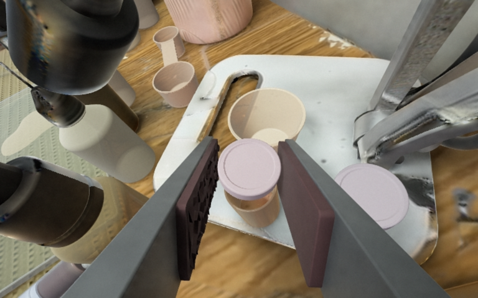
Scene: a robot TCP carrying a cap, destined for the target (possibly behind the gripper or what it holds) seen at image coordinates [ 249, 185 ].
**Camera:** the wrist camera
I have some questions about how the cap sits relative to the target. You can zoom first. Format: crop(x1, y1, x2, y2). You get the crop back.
crop(190, 140, 310, 260)
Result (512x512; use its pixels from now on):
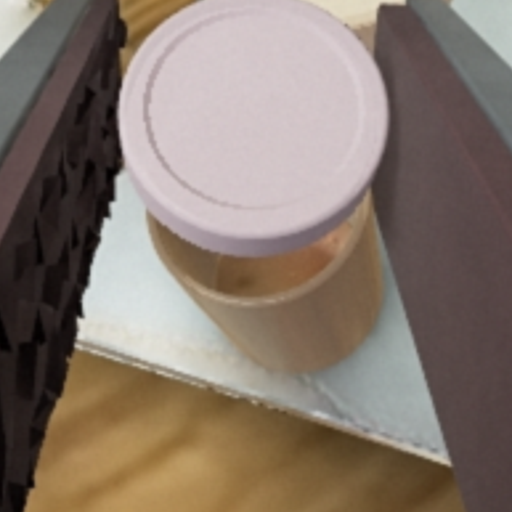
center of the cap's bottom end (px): (251, 130)
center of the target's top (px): (255, 192)
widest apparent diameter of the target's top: 229 px
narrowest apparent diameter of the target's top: 212 px
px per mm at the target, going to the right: 10.7
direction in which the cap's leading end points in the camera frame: [0.00, 0.48, 0.88]
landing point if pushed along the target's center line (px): (259, 152)
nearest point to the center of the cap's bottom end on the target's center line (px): (246, 171)
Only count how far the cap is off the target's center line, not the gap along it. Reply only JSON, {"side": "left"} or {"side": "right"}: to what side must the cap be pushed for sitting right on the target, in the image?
{"side": "left"}
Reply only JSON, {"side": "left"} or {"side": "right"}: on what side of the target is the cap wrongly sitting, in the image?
{"side": "right"}
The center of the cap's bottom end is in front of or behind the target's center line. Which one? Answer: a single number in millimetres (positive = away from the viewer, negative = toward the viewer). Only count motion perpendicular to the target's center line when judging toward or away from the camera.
3.6
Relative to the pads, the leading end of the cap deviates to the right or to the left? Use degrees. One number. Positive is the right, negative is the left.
0
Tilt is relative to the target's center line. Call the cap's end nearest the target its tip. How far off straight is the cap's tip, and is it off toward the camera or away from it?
6°, away from the camera
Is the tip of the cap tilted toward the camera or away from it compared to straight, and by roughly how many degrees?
Away from the camera, 6°
